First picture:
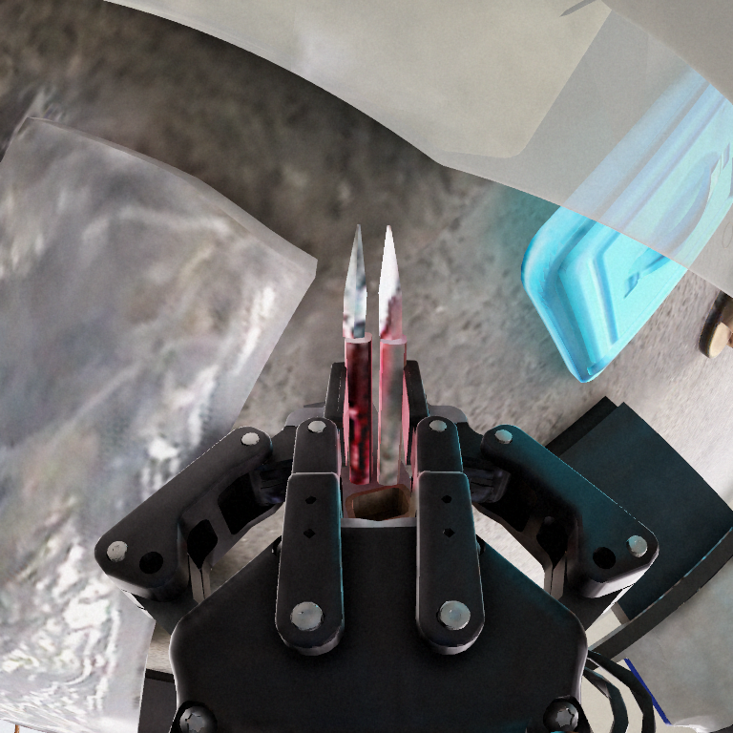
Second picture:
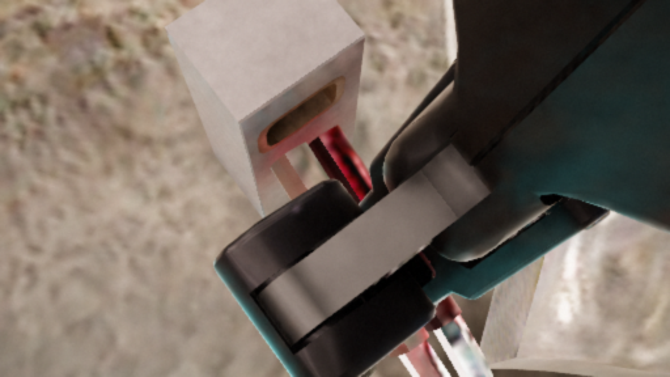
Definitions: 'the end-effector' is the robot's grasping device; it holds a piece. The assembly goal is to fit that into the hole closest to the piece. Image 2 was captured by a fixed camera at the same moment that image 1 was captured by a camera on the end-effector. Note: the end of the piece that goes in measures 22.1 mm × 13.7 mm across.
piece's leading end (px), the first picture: (374, 475)
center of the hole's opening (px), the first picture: (380, 505)
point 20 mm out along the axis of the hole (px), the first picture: (381, 475)
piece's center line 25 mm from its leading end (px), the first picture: (375, 427)
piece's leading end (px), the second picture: (304, 145)
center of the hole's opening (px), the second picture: (301, 115)
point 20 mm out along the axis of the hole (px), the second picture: (347, 172)
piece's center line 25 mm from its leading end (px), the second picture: (351, 219)
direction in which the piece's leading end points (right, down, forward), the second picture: [-0.54, -0.84, 0.03]
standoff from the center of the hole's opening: 3.0 mm
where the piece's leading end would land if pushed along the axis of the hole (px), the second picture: (297, 137)
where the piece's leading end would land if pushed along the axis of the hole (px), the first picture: (374, 480)
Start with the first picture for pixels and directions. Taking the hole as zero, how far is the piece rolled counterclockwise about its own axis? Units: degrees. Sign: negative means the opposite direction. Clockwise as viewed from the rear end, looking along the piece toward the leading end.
-18.3
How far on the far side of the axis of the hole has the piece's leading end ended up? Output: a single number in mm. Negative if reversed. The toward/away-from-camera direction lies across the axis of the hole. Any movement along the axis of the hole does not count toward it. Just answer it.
14.0
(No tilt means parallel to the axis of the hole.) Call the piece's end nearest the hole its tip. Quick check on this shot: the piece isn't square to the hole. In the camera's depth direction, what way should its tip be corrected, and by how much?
Away from the camera, 12.0°
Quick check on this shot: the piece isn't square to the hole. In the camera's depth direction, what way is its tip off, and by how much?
Toward the camera, 12.0°
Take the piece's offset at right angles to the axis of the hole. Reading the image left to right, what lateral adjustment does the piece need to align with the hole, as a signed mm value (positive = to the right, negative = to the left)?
+2.8 mm
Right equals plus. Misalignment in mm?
-2.8 mm
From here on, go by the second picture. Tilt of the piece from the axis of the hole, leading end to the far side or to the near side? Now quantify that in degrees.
10.5 degrees to the near side
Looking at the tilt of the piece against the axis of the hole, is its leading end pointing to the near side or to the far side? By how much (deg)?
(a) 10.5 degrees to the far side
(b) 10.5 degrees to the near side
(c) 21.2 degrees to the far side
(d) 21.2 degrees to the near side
b
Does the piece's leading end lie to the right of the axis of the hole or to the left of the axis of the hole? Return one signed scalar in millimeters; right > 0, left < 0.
-4.7
